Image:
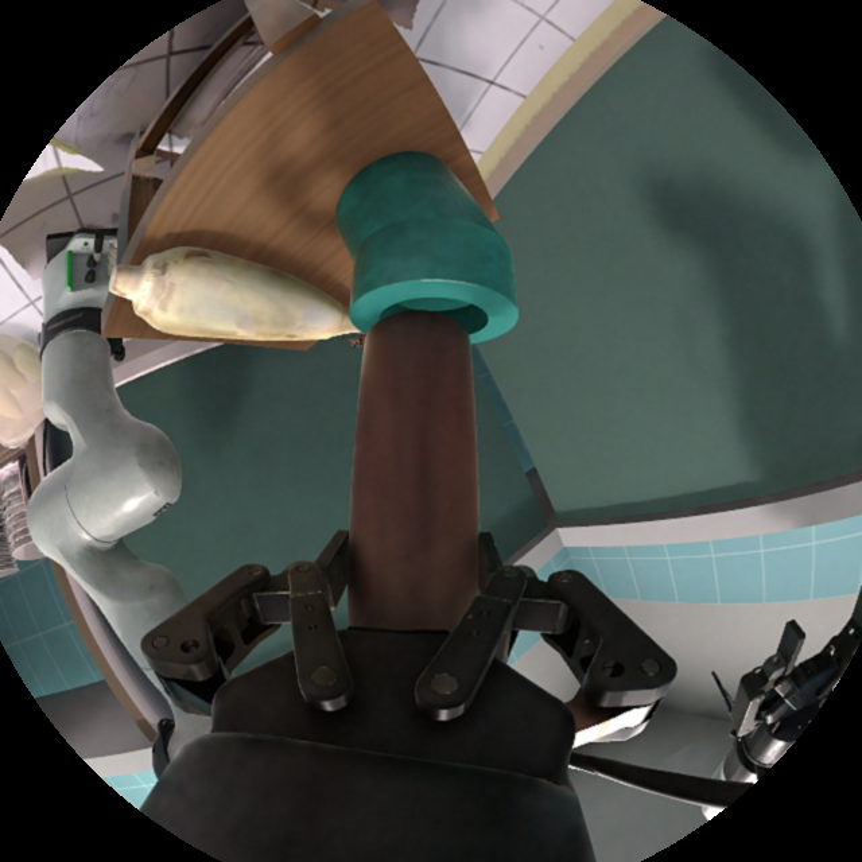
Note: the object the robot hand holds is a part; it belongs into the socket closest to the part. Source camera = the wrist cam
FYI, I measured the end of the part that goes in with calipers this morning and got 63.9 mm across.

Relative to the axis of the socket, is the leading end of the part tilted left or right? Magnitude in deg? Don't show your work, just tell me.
0°
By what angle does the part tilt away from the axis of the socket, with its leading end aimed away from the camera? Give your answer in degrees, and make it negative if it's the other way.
17
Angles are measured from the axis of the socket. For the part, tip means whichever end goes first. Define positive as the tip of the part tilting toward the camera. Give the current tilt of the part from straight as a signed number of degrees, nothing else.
-17
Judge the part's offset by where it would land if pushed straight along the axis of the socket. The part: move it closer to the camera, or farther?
Closer
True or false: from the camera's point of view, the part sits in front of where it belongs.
False
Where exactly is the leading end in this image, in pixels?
[417, 342]
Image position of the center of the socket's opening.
[433, 321]
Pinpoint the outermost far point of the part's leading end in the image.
[418, 368]
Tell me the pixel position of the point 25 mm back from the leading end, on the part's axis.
[416, 377]
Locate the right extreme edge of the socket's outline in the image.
[487, 323]
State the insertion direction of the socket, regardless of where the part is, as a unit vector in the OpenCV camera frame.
[0.01, -1.00, 0.06]
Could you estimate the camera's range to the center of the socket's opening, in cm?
19.9 cm
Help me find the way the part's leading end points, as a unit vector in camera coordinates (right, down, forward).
[0.00, -0.94, 0.35]
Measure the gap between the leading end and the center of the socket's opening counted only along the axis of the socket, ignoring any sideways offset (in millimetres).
10.3
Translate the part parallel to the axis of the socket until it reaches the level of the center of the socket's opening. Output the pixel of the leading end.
[417, 326]
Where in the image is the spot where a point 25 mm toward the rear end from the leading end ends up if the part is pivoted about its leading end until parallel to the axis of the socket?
[417, 382]
